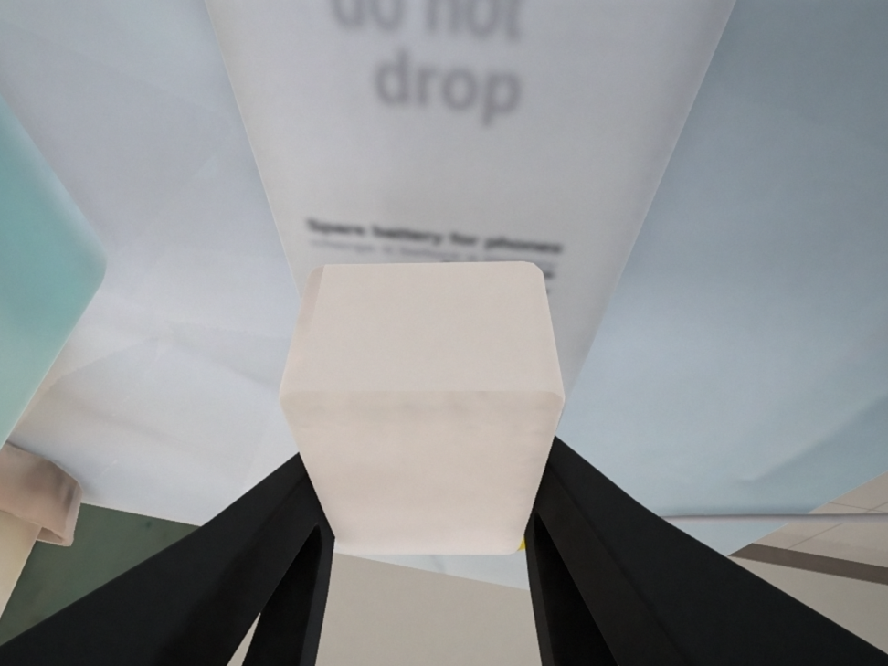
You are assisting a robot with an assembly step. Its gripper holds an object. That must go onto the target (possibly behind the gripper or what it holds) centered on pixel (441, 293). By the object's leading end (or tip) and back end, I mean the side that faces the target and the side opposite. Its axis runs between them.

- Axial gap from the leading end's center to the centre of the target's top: 20 mm

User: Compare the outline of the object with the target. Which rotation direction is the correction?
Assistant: Clockwise

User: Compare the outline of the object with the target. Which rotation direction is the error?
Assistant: Counterclockwise
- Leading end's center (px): (426, 375)

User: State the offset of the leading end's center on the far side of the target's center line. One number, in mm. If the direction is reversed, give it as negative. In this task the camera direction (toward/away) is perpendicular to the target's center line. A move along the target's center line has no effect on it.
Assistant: -1

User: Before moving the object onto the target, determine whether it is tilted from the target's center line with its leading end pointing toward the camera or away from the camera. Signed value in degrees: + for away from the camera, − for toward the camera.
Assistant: +4

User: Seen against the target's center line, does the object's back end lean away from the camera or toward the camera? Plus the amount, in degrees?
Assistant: Toward, 4°
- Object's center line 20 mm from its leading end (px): (423, 481)
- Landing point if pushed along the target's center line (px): (443, 292)
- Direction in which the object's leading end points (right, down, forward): [0.03, -0.77, 0.63]
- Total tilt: 9°
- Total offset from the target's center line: 1 mm
